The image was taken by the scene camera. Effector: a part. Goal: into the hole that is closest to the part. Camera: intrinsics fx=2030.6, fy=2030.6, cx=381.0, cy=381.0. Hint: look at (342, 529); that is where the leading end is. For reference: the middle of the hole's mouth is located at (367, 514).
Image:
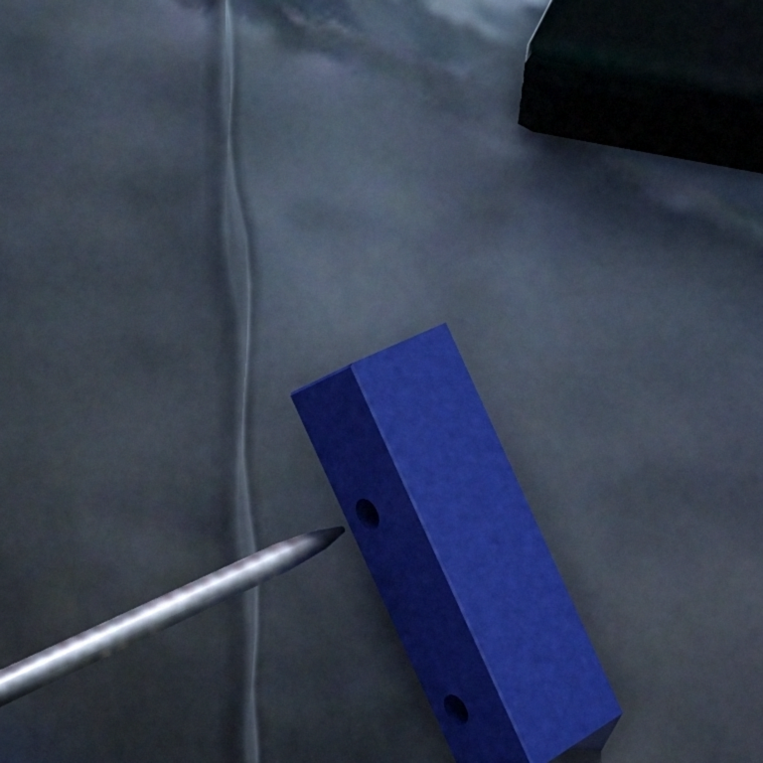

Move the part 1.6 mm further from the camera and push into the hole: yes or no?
No. That move goes the wrong way. Shift the part 1.6 mm nearer to the camera. Then guide it straight in.

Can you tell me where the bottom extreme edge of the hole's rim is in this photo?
(375, 529)

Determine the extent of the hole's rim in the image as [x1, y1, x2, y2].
[355, 498, 379, 530]

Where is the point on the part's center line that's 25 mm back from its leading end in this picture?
(245, 574)

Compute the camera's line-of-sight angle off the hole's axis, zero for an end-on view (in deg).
53.8°

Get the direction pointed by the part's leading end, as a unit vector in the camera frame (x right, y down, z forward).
[0.72, -0.30, 0.63]

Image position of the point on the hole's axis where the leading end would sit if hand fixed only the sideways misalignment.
(345, 525)

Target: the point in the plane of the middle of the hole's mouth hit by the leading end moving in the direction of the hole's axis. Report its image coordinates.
(364, 518)

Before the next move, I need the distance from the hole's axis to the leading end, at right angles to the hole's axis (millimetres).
1.7 mm
